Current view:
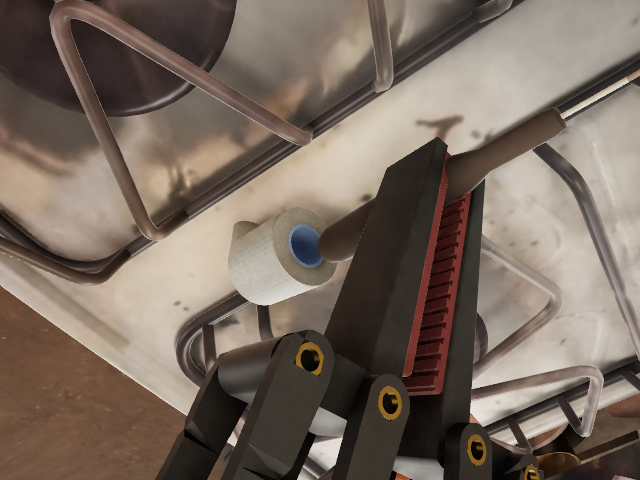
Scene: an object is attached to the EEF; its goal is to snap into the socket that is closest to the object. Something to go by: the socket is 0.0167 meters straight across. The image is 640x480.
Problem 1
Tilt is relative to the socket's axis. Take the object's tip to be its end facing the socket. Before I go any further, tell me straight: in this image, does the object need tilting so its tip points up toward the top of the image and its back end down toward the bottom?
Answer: Yes

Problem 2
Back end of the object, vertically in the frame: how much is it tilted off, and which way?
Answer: 3°, up

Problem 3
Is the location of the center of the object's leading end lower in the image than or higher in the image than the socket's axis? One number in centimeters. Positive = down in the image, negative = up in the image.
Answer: 0.48

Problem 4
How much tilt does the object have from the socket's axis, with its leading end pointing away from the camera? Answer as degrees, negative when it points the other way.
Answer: 1

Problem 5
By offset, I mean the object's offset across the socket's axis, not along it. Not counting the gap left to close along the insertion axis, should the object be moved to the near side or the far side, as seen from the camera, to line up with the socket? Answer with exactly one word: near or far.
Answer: far

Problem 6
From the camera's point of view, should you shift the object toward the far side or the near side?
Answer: The far side
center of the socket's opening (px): [307, 245]
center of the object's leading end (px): [327, 248]
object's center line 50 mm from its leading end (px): [423, 194]
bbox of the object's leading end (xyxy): [315, 234, 339, 263]
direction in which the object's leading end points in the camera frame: [-0.60, 0.36, 0.71]
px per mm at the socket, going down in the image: 2.4
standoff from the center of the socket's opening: 1.26 cm
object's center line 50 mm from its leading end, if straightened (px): [428, 202]
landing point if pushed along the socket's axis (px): [308, 257]
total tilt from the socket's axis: 3 degrees
